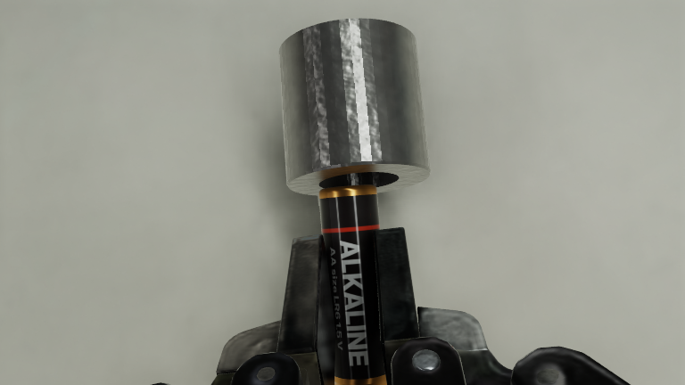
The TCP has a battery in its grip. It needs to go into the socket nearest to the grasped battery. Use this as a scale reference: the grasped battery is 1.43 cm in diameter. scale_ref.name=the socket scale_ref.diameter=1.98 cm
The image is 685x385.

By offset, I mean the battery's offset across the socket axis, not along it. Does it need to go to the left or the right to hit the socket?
right
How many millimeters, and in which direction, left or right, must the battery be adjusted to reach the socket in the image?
2.9 mm, right
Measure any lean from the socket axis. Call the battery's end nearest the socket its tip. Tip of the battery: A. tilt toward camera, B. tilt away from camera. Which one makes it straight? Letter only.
B
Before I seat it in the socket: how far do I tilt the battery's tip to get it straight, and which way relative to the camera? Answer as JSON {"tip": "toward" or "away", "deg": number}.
{"tip": "away", "deg": 10}
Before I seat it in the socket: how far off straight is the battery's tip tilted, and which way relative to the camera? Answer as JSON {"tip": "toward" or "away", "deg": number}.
{"tip": "toward", "deg": 10}
